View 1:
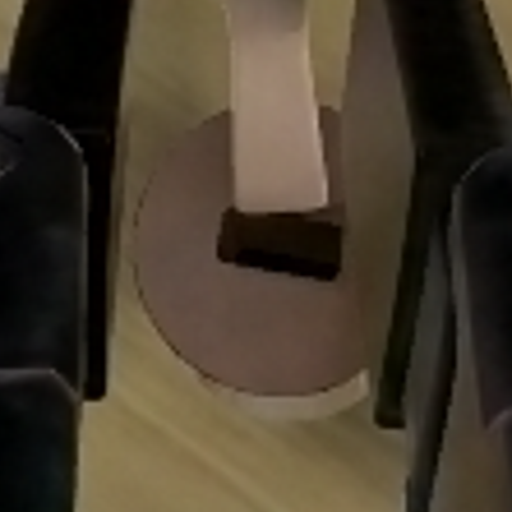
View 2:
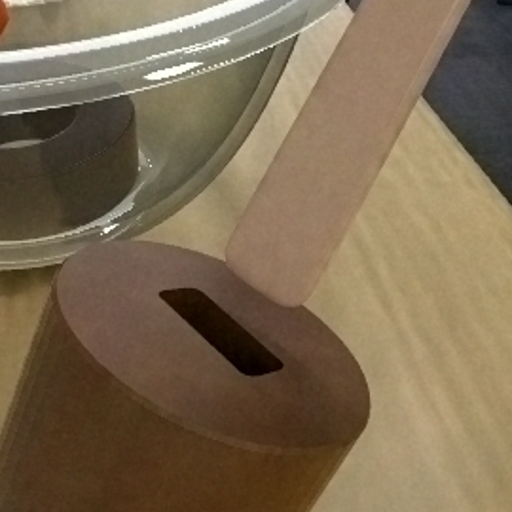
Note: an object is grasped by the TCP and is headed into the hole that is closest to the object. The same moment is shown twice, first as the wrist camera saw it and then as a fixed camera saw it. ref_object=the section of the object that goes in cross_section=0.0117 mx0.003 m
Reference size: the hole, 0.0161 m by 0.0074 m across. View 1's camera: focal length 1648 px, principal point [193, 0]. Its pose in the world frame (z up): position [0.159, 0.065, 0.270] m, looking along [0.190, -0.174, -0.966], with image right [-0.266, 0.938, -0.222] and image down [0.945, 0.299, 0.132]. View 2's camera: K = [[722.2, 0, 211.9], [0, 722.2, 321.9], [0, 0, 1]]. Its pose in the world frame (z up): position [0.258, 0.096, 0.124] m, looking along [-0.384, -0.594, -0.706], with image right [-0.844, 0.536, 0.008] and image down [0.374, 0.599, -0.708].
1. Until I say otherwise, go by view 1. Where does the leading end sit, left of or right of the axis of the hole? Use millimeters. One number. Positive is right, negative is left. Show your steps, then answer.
Leading end at [281, 201], hole at [280, 243]
Gap along the axis ≈ 4.8 mm
Pushed straight in, it lands at [282, 209]
Its miss has a component of 2.5 px right
Scale that way ≈ 7.71 px/mm
Offset = 2.5 / 7.71 = 0.3 mm
=> 0.3

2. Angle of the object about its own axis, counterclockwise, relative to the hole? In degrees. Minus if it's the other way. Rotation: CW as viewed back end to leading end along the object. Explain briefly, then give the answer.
Across its leading end, its midline runs from [238, 204] to [323, 199]
Matched to the hole, that would run from [239, 194] to [323, 209]
So it's rolled about 14° counterclockwise
=> 14

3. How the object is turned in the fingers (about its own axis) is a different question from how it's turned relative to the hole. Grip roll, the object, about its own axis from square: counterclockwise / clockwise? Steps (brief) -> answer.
Across its leading end, its midline runs from [238, 204] to [323, 199]
Square in the fingers, that would run from [238, 200] to [323, 203]
So it's rolled about 6° counterclockwise
=> counterclockwise

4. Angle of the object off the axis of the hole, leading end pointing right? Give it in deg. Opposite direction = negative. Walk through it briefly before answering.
Leading end at [281, 201]
50 mm back along its center line: [271, 77]
If it were straight, that would be at [267, 104]
The difference has a component of 5.0 px right
At about 10.12 px/mm, that's 5.0 / 10.12 = 0.5 mm
Its back end leans asin(0.5 / 50) = 1° that way, so its leading end points left
=> -1

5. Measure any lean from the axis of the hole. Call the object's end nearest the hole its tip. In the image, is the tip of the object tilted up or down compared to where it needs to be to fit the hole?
down

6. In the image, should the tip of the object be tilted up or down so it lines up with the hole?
up

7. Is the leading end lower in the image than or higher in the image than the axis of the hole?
higher

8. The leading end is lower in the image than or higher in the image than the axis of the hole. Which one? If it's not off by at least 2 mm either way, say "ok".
higher
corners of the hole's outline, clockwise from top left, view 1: [224, 205], [346, 226], [337, 282], [213, 261]
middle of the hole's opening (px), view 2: [220, 329]
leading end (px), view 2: [258, 288]
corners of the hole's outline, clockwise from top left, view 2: [153, 291], [196, 286], [288, 367], [247, 379]
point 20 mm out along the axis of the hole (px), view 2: [297, 171]
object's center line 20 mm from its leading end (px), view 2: [345, 130]
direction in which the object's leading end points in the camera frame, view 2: [-0.42, 0.81, 0.41]
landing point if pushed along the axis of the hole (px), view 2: [241, 322]
